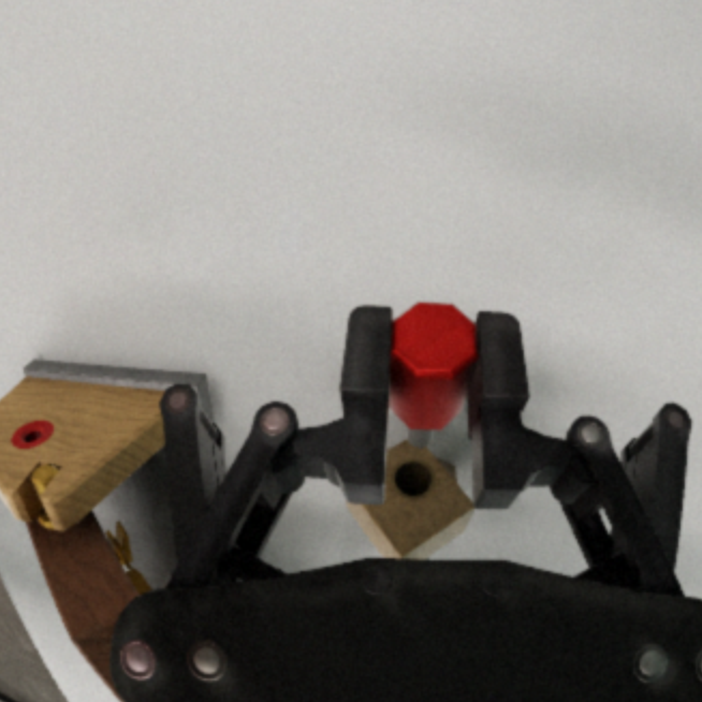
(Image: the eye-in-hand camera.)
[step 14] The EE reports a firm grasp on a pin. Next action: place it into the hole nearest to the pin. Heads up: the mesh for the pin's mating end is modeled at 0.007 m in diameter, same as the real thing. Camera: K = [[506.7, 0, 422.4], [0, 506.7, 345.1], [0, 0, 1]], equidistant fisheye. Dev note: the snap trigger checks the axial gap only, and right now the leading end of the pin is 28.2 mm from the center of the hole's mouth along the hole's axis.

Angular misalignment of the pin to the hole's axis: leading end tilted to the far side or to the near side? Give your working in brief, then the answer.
Leading end at (419, 437)
50 mm back along its center line: (433, 349)
If it were straight, that would be at (438, 314)
The difference has a component of 32.8 px to the near side
At about 4.02 px/mm, that's 32.8 / 4.02 = 8.2 mm
Its tail end leans asin(8.2 / 50) = 9° that way, so its leading end points to the far side
=> far side
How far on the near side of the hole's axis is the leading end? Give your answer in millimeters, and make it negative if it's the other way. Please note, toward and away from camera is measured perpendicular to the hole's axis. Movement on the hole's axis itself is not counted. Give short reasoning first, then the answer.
Leading end at (419, 437), hole at (413, 478)
Gap along the axis ≈ 28.2 mm
Pushed straight in, it lands at (412, 478)
Its miss has a component of 0.2 px to the far side
Scale that way ≈ 2.82 px/mm
Offset = 0.2 / 2.82 = 0.1 mm
=> -0.1
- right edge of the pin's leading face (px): (431, 439)
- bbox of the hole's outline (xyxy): [394, 461, 431, 495]
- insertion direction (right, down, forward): [-0.08, 0.62, 0.78]
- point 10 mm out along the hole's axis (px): (415, 465)
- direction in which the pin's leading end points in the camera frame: [-0.06, 0.49, 0.87]
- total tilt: 9 degrees
